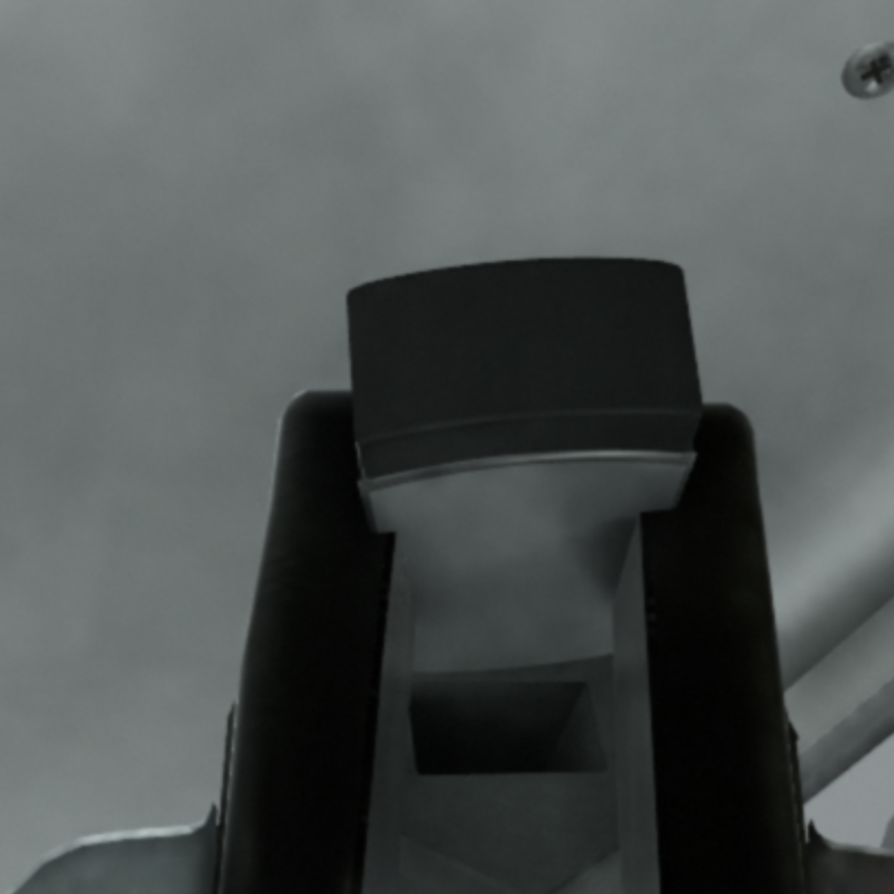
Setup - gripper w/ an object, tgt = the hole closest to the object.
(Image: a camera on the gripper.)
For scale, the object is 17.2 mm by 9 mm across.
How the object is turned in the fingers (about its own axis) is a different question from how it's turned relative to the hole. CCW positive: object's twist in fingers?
+7°

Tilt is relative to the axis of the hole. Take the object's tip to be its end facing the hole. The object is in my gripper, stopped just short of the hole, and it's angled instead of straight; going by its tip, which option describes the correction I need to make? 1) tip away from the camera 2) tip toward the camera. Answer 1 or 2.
2

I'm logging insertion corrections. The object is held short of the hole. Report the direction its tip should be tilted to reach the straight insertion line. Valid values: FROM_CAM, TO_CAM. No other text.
TO_CAM

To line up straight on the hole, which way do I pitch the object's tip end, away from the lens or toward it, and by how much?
Toward the lens, 27°

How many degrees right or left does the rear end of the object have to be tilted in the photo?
4° right.

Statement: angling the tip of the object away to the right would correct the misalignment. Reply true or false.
false

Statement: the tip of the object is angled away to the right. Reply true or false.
true

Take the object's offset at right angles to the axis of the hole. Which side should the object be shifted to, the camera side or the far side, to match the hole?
The far side, 6.0 mm.

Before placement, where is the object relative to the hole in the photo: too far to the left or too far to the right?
It's too far to the left.
